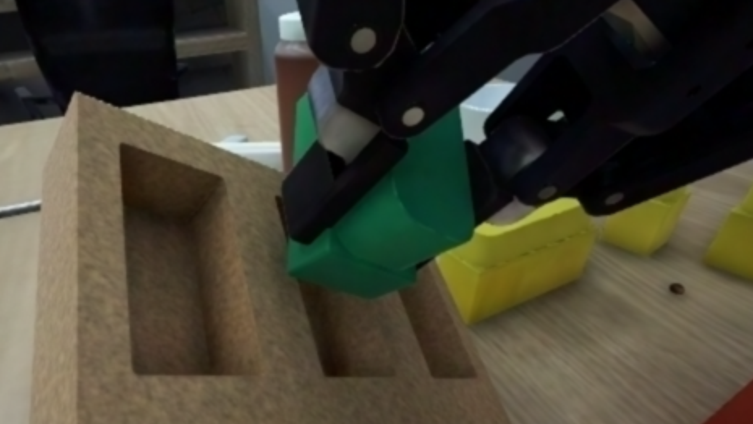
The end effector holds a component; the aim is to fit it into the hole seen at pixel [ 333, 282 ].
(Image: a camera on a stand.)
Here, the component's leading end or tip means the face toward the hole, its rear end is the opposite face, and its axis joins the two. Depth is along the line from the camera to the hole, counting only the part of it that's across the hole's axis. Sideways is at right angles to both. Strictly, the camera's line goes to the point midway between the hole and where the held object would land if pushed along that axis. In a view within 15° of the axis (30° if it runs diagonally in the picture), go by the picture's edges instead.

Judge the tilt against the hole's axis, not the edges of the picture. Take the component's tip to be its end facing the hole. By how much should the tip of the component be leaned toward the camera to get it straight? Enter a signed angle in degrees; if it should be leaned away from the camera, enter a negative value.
14°
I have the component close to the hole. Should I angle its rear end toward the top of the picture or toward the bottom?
Top
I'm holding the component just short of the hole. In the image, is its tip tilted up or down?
Up
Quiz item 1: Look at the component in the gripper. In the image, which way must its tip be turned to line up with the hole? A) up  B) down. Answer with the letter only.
B
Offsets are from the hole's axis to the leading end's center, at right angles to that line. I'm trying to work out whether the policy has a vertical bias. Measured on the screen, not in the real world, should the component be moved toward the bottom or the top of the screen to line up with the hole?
Bottom
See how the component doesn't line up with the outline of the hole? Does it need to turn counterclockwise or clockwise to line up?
counterclockwise
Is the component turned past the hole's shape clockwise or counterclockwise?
clockwise
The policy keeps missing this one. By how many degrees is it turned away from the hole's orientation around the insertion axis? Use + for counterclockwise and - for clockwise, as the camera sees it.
-9°
